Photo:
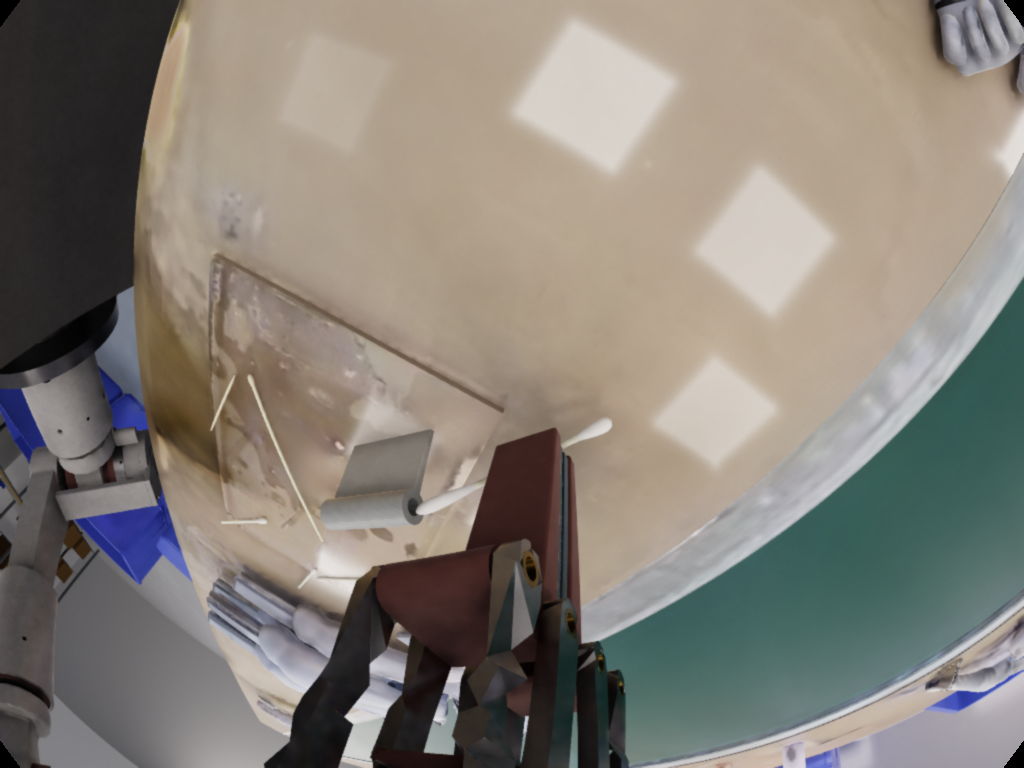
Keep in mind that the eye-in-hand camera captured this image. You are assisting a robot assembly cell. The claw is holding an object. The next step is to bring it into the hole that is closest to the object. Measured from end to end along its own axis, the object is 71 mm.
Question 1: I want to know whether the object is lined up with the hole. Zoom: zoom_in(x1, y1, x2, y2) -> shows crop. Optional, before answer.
zoom_in(390, 440, 510, 560)
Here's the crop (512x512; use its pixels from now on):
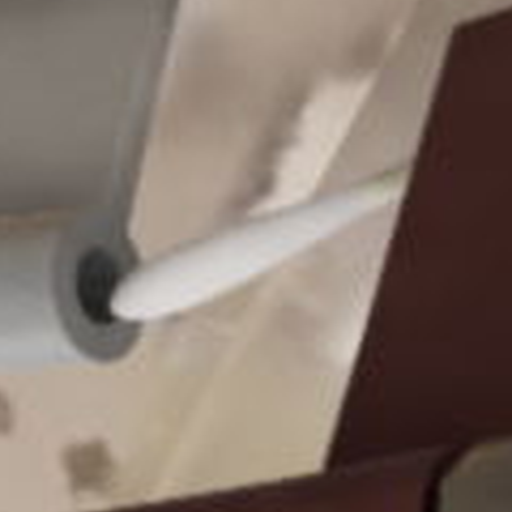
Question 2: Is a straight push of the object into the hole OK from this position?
No. Swing the object's back end 16.4° toward the bottom of the picture and 14.9° toward the viewer, pivoting on its leading end. Shift the object 1.8 mm toward the top of the picture and 0.9 mm toward the viewer. Then push it straight in.
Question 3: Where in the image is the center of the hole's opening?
[99, 286]
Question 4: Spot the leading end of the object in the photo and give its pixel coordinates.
[112, 307]
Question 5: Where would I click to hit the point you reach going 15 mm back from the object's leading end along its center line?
[278, 234]
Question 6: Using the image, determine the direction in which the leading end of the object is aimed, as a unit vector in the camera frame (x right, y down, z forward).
[-0.90, 0.44, 0.04]
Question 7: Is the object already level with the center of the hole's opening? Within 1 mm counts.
Yes
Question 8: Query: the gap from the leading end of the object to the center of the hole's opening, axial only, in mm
0.3
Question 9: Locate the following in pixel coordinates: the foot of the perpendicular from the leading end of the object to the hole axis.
[103, 285]
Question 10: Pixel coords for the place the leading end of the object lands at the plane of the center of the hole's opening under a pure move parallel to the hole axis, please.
[109, 307]
